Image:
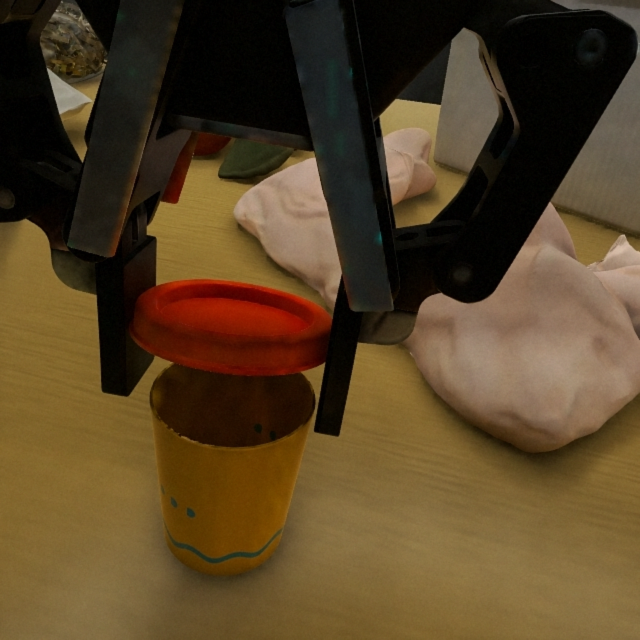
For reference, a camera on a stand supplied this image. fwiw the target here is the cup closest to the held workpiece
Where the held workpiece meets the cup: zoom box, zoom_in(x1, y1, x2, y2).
zoom_in(90, 210, 390, 510)
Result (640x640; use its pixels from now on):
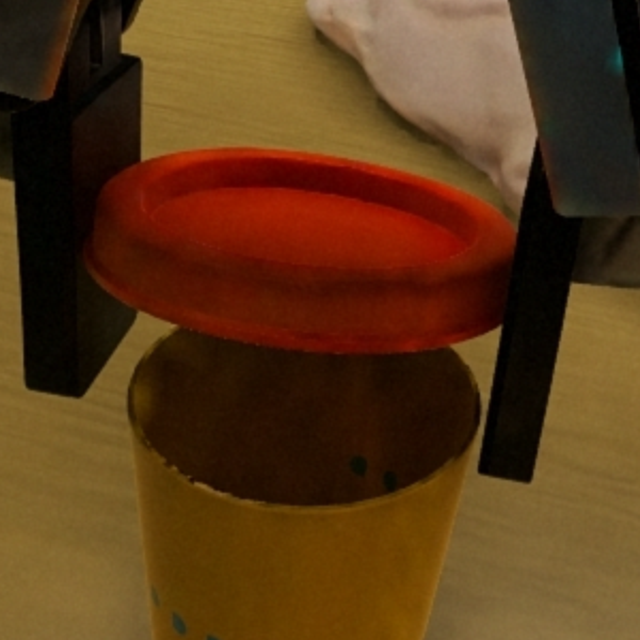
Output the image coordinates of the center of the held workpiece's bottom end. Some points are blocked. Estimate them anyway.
(307, 266)
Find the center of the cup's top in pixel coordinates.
(305, 390)
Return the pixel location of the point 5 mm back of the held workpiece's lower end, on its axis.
(311, 228)
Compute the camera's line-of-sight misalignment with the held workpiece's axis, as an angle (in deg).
70
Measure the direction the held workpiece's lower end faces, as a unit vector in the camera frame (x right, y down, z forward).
[-0.13, 0.94, 0.31]
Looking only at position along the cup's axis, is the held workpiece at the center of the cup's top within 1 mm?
No
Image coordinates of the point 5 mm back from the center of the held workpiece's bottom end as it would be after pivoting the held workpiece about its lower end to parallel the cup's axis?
(308, 231)
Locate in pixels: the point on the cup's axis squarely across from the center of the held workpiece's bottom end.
(308, 265)
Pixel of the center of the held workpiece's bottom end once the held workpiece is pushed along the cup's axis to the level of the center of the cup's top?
(305, 392)
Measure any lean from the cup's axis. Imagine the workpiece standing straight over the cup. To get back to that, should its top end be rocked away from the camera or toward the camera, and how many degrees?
Toward the camera, 12 degrees.
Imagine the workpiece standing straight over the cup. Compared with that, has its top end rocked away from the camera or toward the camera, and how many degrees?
Away from the camera, 12 degrees.
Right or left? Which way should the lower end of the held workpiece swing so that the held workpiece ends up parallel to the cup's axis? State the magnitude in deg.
4 degrees right
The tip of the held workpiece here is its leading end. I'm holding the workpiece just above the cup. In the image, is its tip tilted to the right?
No
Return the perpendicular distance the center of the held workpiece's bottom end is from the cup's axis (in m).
0.0004
